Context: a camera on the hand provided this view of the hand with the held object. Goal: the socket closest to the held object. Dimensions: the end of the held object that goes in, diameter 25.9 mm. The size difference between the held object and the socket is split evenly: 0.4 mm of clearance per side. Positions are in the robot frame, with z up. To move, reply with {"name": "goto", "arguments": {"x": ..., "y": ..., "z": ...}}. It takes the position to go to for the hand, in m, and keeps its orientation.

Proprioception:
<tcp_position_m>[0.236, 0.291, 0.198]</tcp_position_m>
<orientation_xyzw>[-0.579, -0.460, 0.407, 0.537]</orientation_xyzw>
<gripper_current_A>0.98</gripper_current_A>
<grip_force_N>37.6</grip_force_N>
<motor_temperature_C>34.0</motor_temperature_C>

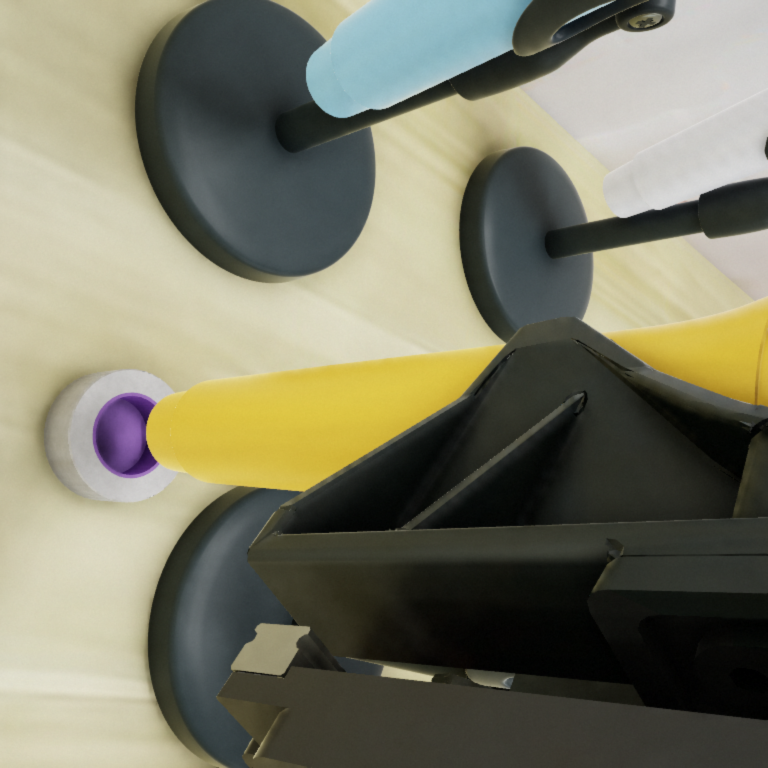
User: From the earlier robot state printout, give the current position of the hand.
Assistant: [0.236, 0.291, 0.198]
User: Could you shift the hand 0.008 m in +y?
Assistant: {"name": "goto", "arguments": {"x": 0.236, "y": 0.299, "z": 0.198}}
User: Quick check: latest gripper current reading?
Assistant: 0.98 A
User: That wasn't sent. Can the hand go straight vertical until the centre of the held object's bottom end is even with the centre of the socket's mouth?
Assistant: {"name": "goto", "arguments": {"x": 0.236, "y": 0.291, "z": 0.165}}
